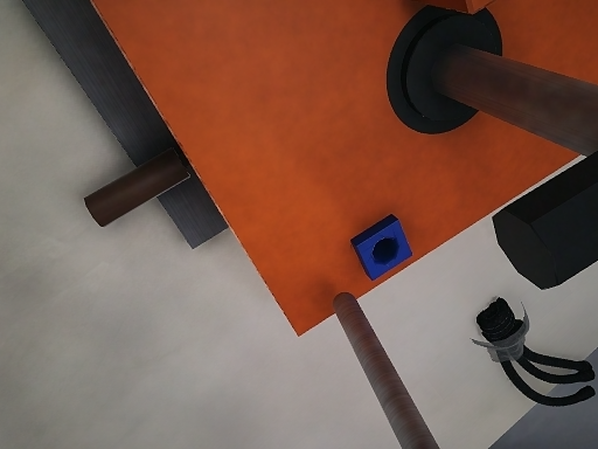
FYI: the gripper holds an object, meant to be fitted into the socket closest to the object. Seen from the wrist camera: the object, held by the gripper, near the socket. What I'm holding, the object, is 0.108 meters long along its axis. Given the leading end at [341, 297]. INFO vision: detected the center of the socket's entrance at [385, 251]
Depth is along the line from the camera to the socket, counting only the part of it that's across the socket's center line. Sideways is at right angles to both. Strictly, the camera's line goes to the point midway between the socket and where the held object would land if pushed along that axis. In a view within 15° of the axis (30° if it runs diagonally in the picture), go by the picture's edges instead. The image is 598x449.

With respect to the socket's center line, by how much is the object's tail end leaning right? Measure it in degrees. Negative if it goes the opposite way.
-7
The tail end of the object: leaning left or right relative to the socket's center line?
left
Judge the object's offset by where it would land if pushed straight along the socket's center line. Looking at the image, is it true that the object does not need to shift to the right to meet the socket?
No
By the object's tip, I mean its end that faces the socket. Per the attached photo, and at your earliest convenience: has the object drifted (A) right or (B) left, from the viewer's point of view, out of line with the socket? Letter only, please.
B
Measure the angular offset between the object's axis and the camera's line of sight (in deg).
40°
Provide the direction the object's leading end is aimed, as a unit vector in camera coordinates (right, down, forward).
[-0.24, -0.47, 0.85]
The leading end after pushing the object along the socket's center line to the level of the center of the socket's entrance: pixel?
[334, 288]
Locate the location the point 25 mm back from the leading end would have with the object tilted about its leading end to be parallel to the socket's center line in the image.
[377, 342]
